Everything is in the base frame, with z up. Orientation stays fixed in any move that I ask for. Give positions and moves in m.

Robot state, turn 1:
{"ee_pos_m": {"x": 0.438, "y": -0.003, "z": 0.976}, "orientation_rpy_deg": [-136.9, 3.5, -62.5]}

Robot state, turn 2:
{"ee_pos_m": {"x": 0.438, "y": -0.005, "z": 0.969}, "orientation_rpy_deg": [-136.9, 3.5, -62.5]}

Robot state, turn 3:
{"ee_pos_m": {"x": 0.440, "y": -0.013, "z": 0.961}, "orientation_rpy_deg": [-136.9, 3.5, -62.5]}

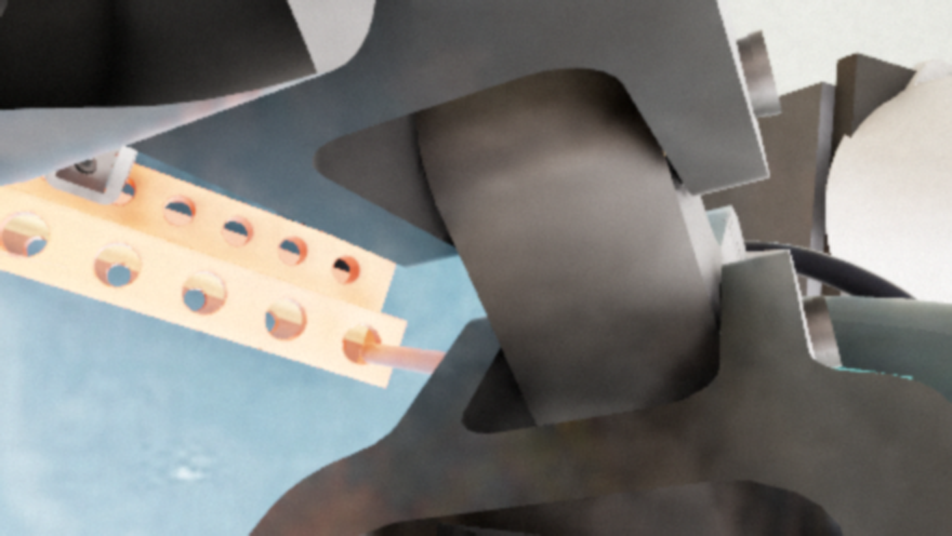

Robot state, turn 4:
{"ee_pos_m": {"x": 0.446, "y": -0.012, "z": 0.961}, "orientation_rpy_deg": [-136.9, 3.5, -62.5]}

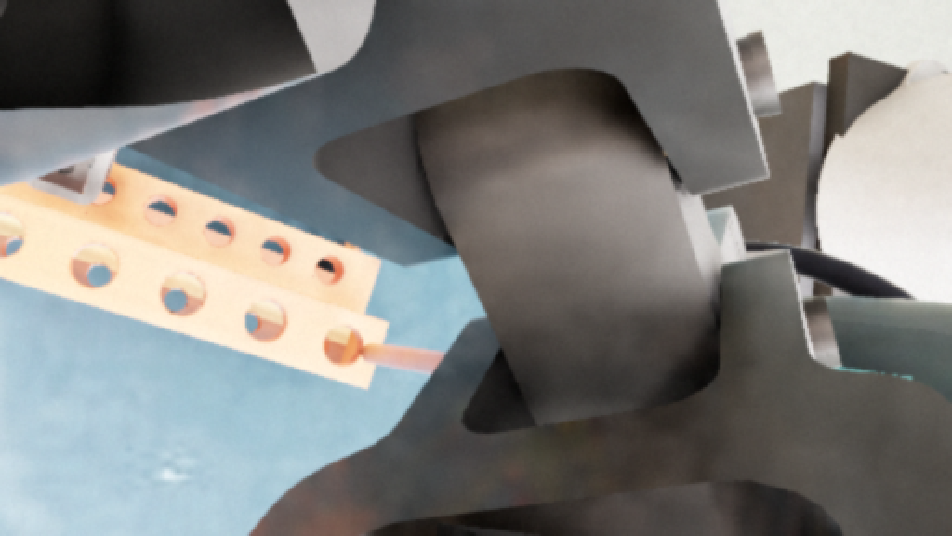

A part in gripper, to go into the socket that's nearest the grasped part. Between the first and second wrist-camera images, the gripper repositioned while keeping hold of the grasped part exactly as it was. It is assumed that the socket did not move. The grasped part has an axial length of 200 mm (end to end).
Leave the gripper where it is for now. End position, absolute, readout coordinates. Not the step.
{"x": 0.446, "y": -0.012, "z": 0.961}
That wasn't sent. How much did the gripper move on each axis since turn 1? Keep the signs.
{"x": 0.008, "y": -0.009, "z": -0.015}
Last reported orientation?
[-136.9, 3.5, -62.5]
